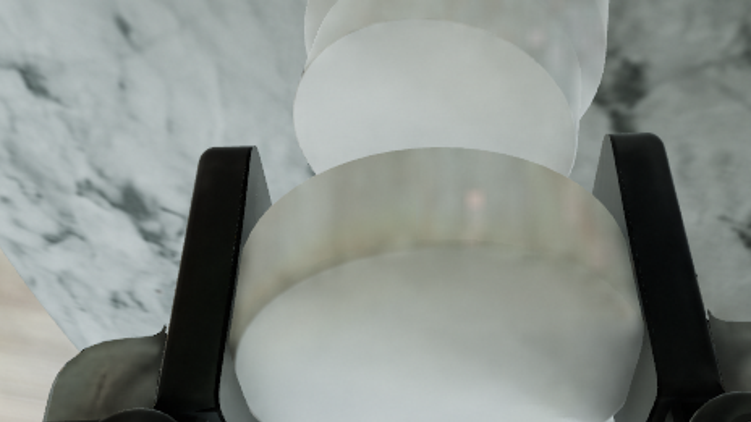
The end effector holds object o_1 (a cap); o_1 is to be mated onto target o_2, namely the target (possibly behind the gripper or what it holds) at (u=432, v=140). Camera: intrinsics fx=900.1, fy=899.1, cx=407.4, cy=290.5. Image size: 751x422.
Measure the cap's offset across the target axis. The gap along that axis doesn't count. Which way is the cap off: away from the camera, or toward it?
toward
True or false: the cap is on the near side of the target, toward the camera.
True
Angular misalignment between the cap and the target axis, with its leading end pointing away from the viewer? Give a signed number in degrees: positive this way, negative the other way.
2
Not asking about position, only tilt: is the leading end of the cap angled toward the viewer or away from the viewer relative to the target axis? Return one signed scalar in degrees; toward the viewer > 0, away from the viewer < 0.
-2
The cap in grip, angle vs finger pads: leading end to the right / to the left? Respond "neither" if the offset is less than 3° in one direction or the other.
neither
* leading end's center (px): [433, 290]
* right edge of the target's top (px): [573, 170]
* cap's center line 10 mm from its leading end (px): [436, 359]
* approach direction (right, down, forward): [0.17, -0.78, 0.61]
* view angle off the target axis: 43°
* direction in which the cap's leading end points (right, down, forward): [-0.01, -0.78, 0.63]
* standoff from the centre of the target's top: 28 mm
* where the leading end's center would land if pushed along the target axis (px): [464, 134]
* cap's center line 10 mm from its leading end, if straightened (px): [420, 358]
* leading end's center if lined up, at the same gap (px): [397, 294]
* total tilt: 10°
